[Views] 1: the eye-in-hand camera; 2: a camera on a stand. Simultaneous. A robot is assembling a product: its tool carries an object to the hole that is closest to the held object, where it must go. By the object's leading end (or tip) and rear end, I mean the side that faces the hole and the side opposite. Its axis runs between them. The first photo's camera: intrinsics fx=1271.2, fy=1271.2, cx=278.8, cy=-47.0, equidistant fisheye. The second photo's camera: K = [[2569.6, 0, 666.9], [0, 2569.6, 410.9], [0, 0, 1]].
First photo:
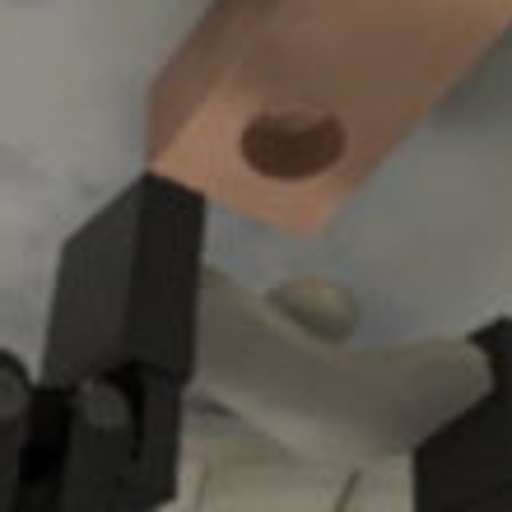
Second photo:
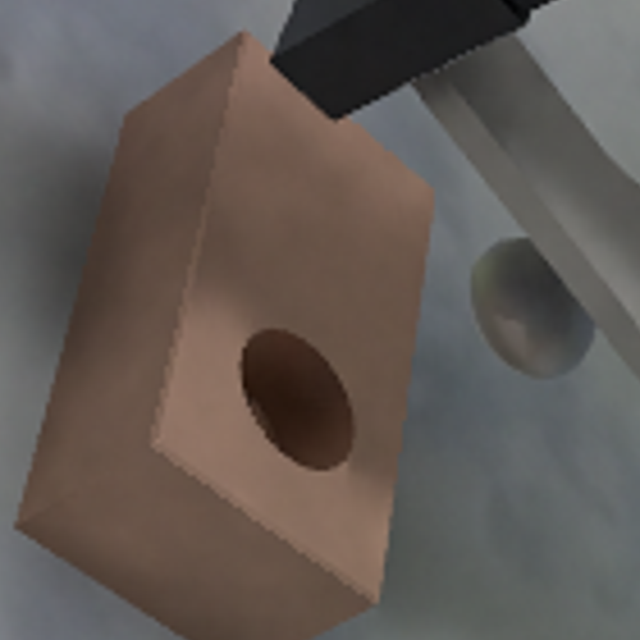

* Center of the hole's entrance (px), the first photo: x=292, y=143
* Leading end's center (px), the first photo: x=305, y=294
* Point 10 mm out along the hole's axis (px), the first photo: x=297, y=197
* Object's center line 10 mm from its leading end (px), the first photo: x=312, y=360
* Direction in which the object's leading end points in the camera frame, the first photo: [-0.07, -0.58, 0.81]
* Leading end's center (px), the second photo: x=499, y=326
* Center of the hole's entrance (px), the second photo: x=298, y=399
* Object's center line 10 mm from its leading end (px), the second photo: x=589, y=275
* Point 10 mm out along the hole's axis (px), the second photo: x=378, y=351
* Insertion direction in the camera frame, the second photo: [-0.77, 0.42, 0.49]
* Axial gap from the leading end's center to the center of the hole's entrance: 23 mm
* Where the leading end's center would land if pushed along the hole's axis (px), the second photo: x=310, y=437
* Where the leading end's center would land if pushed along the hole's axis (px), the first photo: x=292, y=163

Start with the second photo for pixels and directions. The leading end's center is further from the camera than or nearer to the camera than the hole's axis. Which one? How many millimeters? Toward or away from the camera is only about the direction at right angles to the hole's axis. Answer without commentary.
1 mm nearer
